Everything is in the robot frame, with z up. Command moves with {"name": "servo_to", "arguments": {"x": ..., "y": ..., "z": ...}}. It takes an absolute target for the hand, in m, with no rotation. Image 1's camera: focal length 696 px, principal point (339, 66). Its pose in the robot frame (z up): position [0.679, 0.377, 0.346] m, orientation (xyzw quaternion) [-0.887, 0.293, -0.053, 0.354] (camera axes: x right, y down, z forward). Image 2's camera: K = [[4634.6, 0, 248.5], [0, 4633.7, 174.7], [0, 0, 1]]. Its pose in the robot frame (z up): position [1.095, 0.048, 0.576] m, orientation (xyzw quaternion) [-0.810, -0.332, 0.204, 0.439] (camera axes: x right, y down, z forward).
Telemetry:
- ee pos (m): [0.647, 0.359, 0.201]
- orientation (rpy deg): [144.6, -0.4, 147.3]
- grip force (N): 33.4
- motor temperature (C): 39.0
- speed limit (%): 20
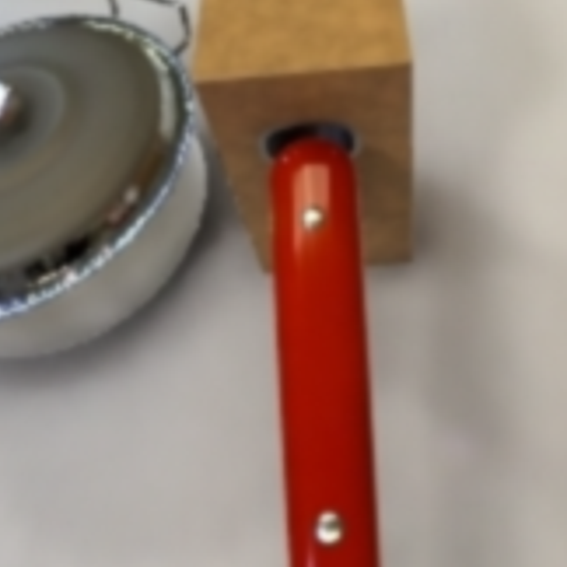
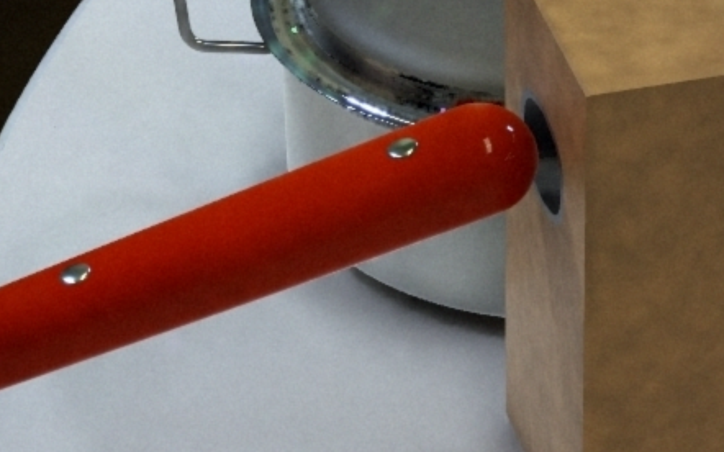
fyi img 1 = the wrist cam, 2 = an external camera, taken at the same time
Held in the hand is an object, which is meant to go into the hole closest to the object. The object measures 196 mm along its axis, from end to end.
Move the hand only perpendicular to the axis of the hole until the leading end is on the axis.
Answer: {"name": "servo_to", "arguments": {"x": 0.646, "y": 0.359, "z": 0.197}}
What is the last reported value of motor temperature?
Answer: 39.0 C
